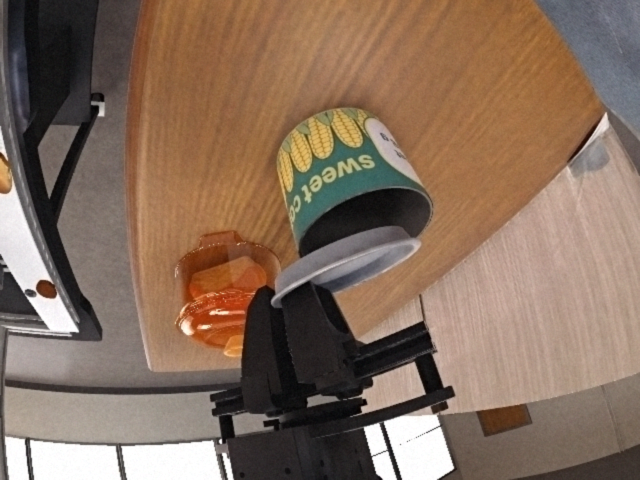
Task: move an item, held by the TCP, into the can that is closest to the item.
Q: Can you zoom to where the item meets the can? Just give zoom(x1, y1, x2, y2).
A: zoom(130, 110, 480, 460)
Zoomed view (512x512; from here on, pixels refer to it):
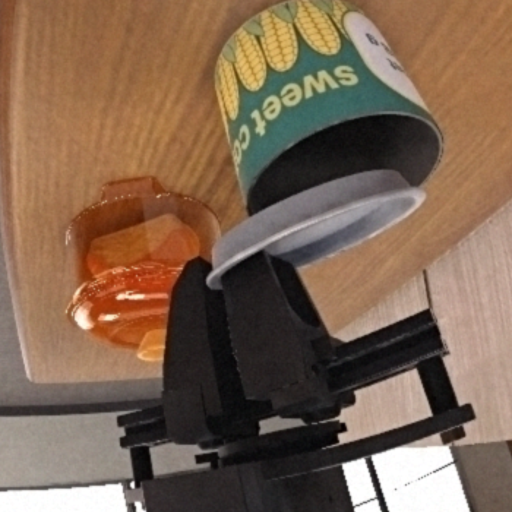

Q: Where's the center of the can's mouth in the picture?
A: (348, 182)

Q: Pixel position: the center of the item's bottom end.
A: (308, 219)

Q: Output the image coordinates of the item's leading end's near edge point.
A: (293, 194)

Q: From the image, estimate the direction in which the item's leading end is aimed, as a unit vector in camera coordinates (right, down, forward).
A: [-0.36, -0.88, 0.30]

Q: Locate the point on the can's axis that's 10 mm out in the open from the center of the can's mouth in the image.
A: (359, 209)

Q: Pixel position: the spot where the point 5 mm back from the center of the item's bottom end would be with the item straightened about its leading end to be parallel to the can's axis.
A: (313, 233)

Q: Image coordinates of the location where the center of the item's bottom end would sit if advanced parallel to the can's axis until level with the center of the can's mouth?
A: (299, 191)

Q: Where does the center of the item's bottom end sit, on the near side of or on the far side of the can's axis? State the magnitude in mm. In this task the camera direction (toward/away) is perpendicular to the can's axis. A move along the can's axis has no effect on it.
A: Near side, 5.1 mm

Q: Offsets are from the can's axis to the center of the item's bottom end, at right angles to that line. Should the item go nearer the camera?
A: No

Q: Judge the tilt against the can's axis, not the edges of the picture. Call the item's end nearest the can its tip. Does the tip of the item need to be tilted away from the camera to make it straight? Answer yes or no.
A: yes

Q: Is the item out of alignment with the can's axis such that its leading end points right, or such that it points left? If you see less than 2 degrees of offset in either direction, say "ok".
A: Left

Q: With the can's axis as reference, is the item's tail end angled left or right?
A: Right

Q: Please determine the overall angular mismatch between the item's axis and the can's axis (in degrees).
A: 15 degrees
